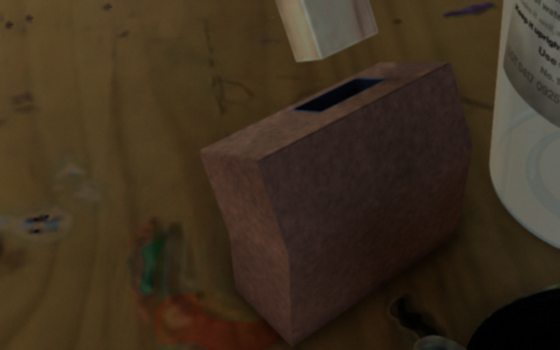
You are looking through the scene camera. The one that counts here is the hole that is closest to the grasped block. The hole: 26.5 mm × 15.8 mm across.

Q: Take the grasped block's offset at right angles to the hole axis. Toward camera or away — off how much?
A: 3 mm away from the camera.
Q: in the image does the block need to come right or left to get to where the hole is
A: left
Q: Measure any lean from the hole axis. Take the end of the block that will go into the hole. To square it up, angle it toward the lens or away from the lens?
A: Away from the lens
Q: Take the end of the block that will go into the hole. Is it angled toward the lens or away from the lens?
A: Toward the lens
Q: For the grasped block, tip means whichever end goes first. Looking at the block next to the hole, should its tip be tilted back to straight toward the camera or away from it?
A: Its tip should be tilted back away from the camera.
